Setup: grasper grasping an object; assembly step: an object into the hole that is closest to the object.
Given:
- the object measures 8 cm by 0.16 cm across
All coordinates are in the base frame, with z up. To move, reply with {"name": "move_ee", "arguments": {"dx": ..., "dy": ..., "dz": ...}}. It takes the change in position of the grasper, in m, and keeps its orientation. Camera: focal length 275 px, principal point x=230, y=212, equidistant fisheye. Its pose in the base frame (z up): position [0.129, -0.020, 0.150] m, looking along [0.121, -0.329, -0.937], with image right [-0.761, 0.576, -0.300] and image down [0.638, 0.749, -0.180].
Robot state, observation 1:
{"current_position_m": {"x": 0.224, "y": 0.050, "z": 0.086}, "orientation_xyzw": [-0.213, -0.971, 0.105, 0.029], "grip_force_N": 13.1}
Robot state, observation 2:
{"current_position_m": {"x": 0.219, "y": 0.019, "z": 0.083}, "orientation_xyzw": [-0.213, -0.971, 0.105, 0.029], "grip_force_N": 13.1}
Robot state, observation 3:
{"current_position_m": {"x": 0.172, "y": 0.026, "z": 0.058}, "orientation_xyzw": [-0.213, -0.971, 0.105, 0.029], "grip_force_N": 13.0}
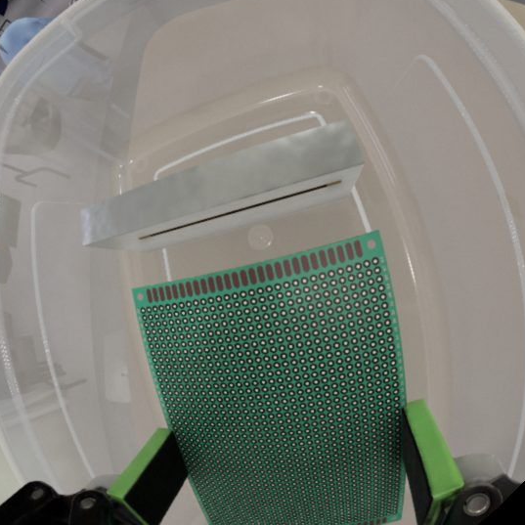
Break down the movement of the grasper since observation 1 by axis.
{"x": -0.052, "y": -0.024, "z": -0.028}
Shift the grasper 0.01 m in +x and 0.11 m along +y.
{"name": "move_ee", "arguments": {"dx": 0.010, "dy": 0.110, "dz": 0.000}}
